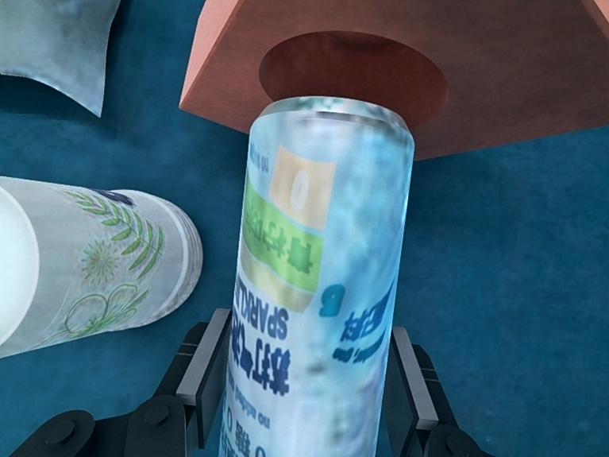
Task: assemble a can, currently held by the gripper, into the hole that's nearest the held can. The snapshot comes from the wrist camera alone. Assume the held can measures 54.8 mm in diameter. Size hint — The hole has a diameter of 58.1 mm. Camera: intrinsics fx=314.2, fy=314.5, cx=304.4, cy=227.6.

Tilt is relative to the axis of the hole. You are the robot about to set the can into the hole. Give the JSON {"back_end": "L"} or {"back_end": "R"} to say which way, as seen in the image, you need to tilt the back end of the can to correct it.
{"back_end": "L"}
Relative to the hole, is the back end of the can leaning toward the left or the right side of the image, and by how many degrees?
Toward the right side, 4.0 degrees
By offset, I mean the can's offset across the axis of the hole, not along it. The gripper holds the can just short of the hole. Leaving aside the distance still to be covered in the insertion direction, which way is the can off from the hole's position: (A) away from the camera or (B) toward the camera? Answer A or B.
A
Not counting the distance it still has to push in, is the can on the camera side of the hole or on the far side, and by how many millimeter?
On the far side, 8 mm.
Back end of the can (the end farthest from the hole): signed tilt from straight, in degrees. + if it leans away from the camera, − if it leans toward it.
7.6°
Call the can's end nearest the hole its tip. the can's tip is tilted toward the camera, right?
yes
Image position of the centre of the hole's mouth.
(349, 96)
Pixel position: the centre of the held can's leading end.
(333, 121)
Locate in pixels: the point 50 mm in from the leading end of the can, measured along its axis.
(316, 265)
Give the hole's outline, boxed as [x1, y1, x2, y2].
[259, 30, 448, 134]
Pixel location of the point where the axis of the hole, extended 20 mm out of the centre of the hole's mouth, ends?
(338, 157)
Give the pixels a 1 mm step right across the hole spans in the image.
3.2
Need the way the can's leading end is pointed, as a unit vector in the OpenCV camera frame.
[0.11, -0.99, -0.06]
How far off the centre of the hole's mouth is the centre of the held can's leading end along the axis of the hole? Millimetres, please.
6 mm
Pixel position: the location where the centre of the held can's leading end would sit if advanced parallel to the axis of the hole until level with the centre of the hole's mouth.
(336, 106)
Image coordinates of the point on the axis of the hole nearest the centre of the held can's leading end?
(346, 113)
